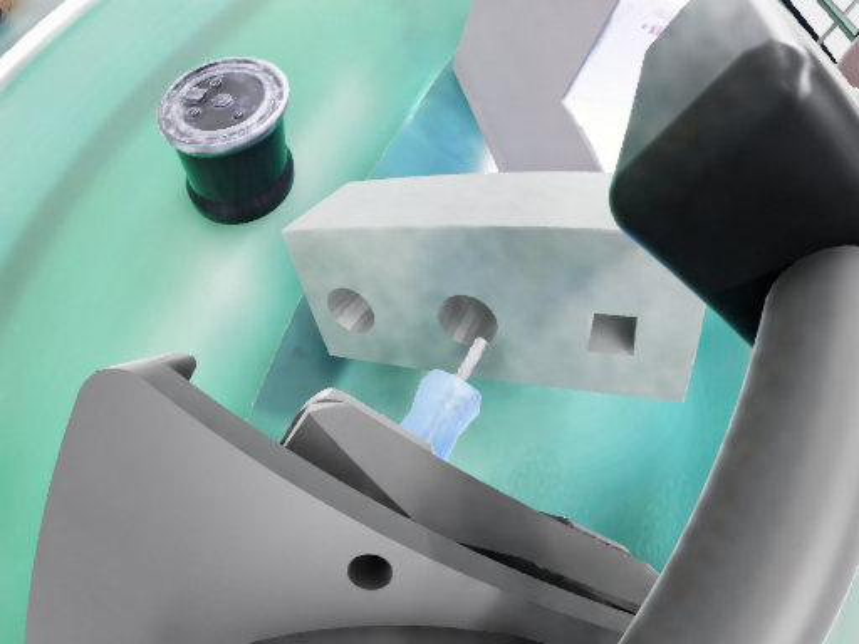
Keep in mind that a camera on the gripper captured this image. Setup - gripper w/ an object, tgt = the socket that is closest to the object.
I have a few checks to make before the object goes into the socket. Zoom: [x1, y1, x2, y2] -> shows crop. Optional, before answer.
[360, 230, 600, 470]
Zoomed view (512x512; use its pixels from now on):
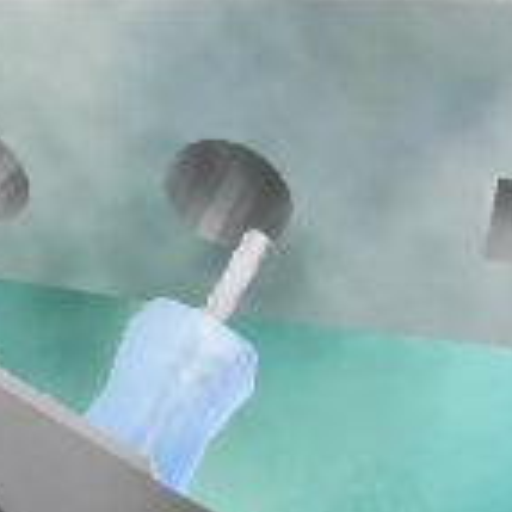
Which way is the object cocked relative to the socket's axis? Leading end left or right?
Right
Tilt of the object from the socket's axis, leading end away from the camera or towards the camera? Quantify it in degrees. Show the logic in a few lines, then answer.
If it were straight, the object would be seen about 44° from end-on
It's seen about 74° from end-on
Its tail end leans 74 - 44 = 30° away from the camera, so its leading end points towards the camera
Final answer: 30° towards
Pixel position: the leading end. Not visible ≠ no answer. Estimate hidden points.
(259, 236)
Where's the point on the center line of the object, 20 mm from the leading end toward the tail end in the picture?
(193, 350)
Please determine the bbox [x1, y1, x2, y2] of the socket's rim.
[164, 139, 292, 248]
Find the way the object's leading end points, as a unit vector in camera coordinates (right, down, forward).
[0.50, -0.83, 0.25]
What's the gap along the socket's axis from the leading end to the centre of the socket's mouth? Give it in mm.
6.4 mm
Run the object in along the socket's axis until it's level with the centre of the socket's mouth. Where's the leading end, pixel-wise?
(271, 210)
